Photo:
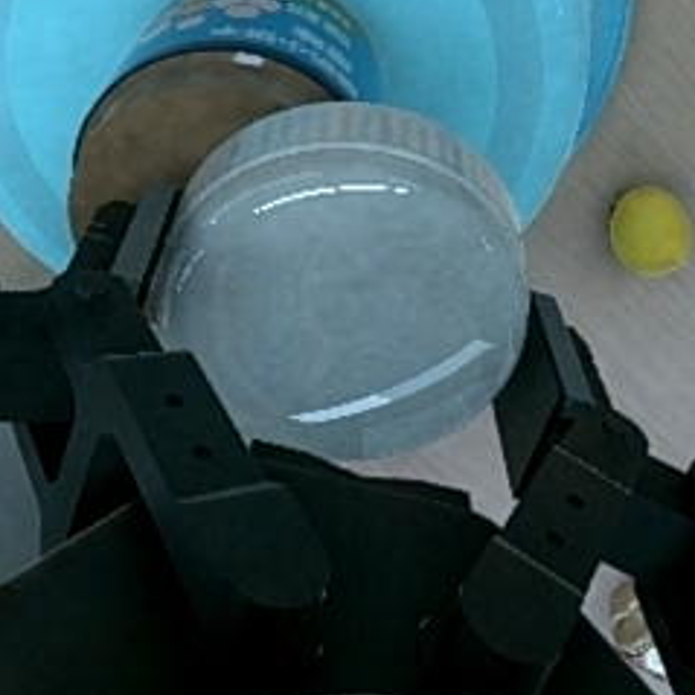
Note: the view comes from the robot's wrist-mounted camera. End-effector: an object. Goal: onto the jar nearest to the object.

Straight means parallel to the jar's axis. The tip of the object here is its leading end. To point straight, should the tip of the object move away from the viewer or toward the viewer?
away
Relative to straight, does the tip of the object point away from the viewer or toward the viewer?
toward
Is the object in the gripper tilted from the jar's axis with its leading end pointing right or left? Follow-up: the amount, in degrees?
1° left
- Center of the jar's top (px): (216, 220)
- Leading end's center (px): (348, 252)
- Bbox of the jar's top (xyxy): [68, 87, 363, 340]
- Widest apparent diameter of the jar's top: 298 px
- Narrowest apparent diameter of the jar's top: 250 px
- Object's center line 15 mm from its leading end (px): (345, 301)
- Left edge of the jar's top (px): (66, 192)
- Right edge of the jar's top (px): (362, 248)
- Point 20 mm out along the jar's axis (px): (197, 278)
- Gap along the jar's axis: 0.89 cm
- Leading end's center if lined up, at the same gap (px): (208, 245)
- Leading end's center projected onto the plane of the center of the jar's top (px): (350, 228)
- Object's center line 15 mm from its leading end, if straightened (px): (344, 298)
